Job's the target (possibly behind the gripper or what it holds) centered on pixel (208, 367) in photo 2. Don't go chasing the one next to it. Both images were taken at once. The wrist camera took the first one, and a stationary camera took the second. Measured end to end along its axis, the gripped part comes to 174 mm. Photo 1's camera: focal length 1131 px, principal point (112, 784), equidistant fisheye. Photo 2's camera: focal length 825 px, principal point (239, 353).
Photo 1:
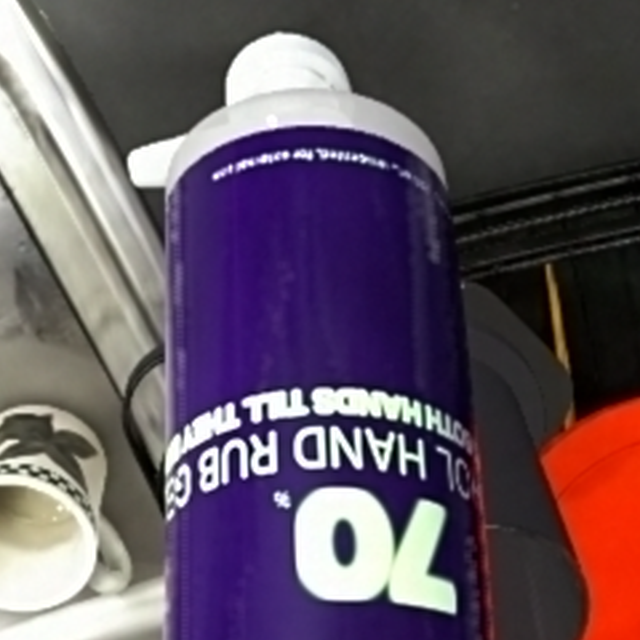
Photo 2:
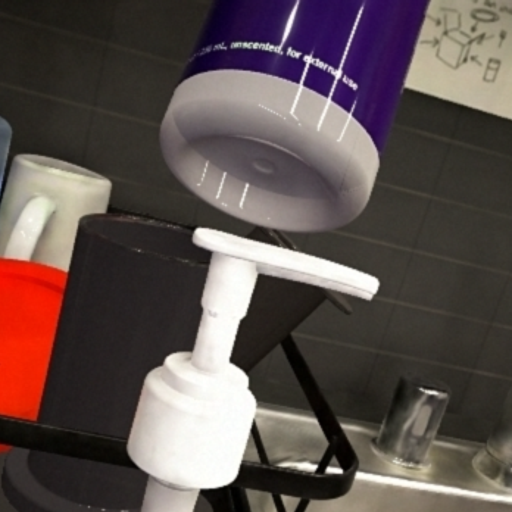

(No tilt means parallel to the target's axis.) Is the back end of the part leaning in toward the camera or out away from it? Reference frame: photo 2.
away
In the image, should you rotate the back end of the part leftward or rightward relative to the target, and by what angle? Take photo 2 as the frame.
Leftward, 4°
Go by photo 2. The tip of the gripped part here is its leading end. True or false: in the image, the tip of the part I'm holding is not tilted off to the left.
False
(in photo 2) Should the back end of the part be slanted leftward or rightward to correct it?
It should be slanted leftward.
